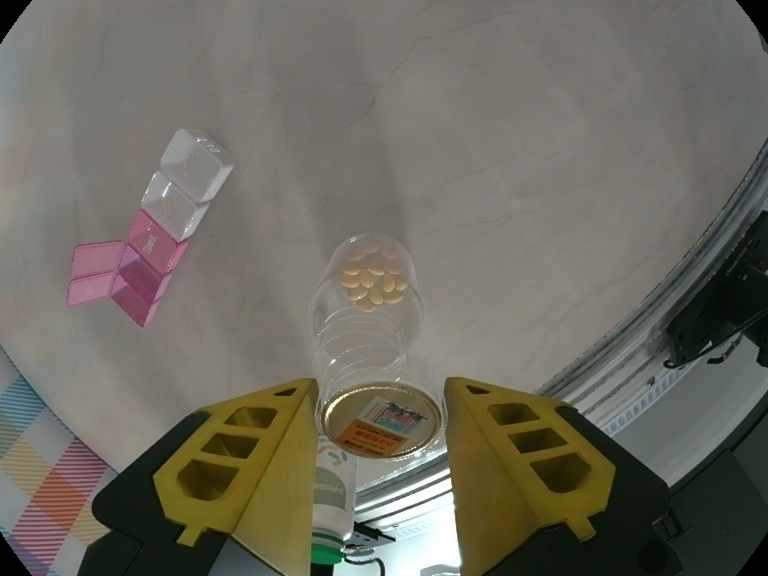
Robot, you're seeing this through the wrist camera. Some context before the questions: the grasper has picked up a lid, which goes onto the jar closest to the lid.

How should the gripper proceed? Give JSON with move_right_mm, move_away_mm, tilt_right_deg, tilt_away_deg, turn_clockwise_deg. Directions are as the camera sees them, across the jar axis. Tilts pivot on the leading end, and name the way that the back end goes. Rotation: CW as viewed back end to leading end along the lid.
{"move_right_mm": -7.7, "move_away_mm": -1.9, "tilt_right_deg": 0, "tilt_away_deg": 0, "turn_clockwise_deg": 0}
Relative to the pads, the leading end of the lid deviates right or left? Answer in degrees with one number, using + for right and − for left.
+1
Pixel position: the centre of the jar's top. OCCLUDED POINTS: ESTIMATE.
[359, 369]
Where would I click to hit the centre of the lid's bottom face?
[381, 391]
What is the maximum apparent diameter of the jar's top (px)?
97 px
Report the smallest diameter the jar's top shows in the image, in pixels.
74 px
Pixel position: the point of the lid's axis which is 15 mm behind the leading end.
[381, 426]
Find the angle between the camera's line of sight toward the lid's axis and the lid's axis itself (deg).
43 degrees
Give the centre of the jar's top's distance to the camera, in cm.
10.8 cm
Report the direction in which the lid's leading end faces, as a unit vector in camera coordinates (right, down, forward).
[0.01, -0.41, 0.91]
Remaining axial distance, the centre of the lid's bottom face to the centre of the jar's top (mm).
8.4 mm
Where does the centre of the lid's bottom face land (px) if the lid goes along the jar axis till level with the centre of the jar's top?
[382, 375]
